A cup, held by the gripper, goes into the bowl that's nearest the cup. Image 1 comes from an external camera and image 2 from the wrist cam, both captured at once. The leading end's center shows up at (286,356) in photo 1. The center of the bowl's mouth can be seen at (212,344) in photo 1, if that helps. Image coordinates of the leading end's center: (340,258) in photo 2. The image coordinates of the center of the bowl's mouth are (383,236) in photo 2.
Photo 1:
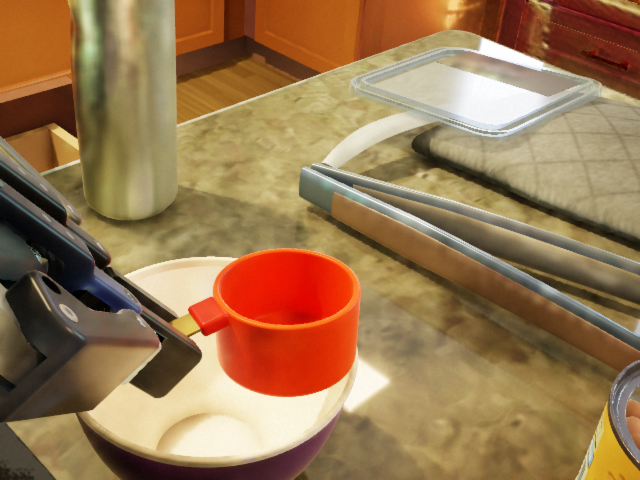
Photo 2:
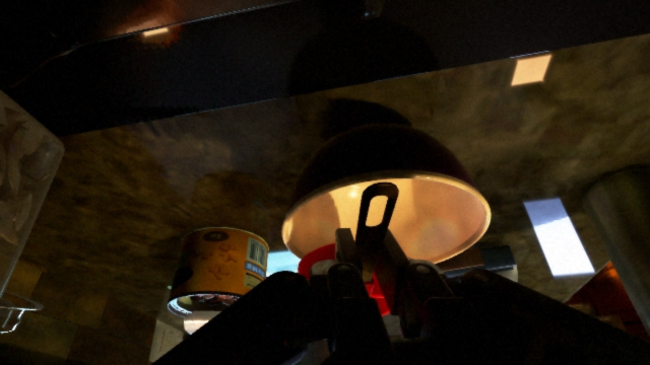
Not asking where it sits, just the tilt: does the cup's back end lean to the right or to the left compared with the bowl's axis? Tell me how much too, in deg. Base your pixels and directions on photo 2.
right, 7 degrees
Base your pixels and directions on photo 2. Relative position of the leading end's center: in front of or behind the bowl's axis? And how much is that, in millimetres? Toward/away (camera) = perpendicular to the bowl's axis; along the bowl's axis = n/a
behind, 15.9 mm
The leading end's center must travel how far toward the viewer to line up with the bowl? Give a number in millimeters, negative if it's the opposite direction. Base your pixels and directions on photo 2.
+15.9
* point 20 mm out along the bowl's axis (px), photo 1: (212,304)
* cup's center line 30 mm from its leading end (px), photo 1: (287,289)
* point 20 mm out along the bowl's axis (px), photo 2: (388,270)
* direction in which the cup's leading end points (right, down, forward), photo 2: [-0.14, -0.81, 0.57]
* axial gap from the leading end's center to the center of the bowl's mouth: 4.4 mm
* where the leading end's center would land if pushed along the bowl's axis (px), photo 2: (340,251)
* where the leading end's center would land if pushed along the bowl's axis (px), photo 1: (286,365)
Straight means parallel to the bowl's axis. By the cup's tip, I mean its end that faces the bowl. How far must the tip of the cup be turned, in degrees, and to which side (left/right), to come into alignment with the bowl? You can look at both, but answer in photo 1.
3 degrees, left
